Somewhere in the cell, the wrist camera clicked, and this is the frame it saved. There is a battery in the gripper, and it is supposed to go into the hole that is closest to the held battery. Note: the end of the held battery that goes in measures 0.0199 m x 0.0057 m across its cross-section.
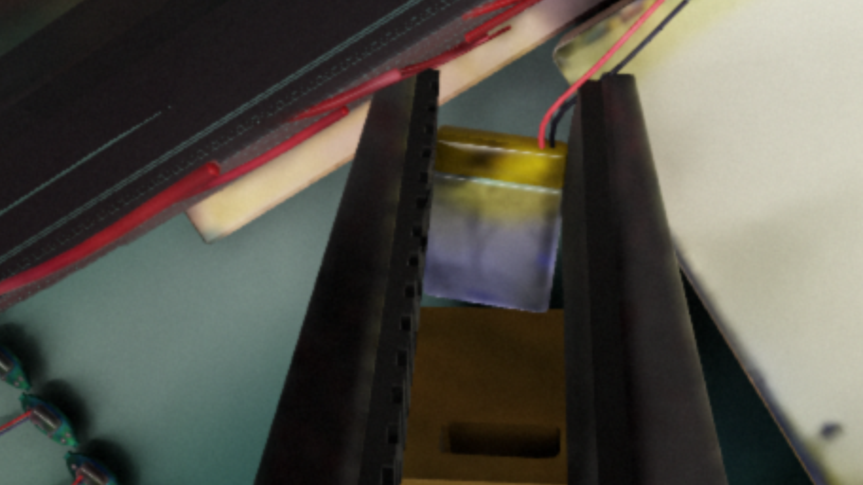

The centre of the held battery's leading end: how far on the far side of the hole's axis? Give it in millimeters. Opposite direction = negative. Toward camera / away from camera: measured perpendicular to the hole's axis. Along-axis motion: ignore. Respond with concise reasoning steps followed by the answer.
Leading end at [486, 296], hole at [499, 439]
Gap along the axis ≈ 33.2 mm
Pushed straight in, it lands at [498, 431]
Its miss has a component of 8.0 px further from the camera
Scale that way ≈ 4.59 px/mm
Offset = 8.0 / 4.59 = 1.7 mm
So: +1.7

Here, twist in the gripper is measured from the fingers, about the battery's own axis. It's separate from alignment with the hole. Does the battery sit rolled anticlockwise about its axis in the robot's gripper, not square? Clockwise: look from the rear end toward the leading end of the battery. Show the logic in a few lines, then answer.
Across its leading end, its midline runs from [424, 286] to [548, 306]
Square in the fingers, that would run from [423, 291] to [549, 301]
So it's rolled about 7° clockwise
So: no

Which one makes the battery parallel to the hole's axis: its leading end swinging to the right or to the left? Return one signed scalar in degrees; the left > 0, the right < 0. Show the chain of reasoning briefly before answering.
Leading end at [486, 296]
30 mm back along its center line: [503, 131]
If it were straight, that would be at [472, 139]
The difference has a component of 31.1 px to the right
At about 7.1 px/mm, that's 31.1 / 7.1 = 4.4 mm
Its rear end leans asin(4.4 / 30) = 8° that way, so its leading end points to the left
So: -8

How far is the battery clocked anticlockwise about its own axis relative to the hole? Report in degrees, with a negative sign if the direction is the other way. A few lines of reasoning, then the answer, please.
Across its leading end, its midline runs from [424, 286] to [548, 306]
Matched to the hole, that would run from [424, 288] to [549, 304]
So it's rolled about 3° clockwise
So: -3

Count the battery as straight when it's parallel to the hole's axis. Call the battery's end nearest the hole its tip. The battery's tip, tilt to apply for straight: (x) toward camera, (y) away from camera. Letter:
y

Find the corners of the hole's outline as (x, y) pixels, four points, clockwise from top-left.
[442, 421], [560, 425], [559, 459], [436, 454]

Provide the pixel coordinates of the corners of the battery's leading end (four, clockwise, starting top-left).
[428, 276], [550, 295], [547, 317], [421, 297]

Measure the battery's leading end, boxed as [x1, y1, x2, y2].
[421, 276, 550, 317]

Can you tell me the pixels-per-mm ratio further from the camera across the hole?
4.6

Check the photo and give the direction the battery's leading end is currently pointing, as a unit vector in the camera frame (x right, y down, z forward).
[-0.08, 0.85, 0.52]
